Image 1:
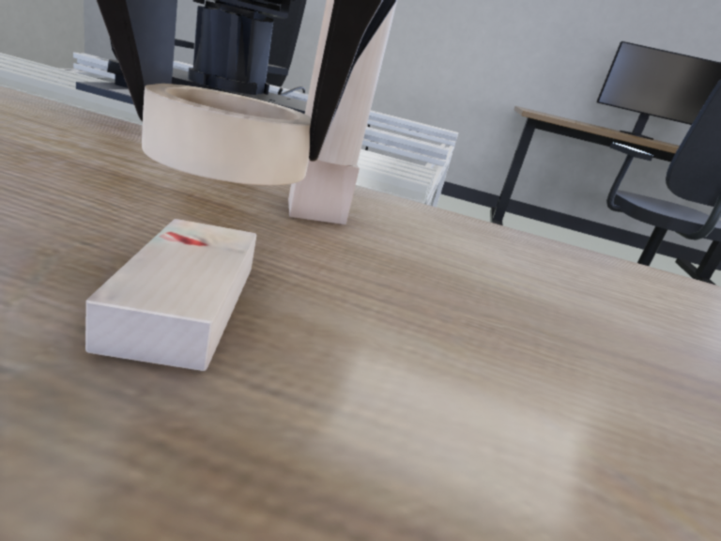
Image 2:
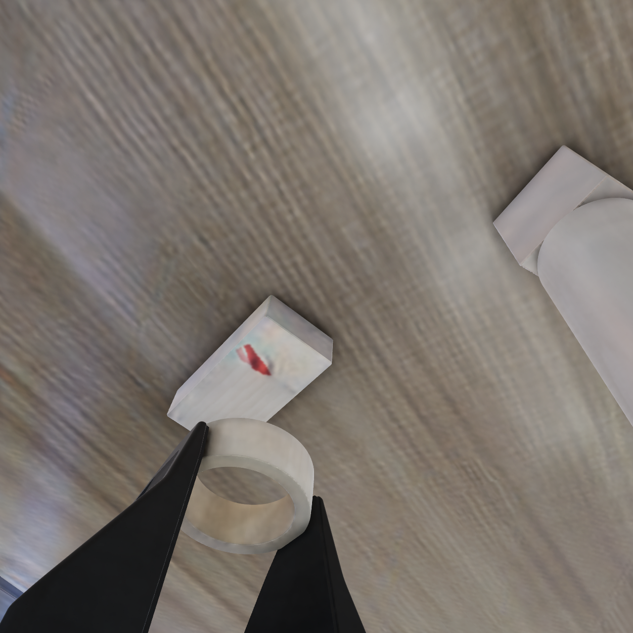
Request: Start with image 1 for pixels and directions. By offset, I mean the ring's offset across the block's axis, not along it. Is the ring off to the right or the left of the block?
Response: It's off to the right.
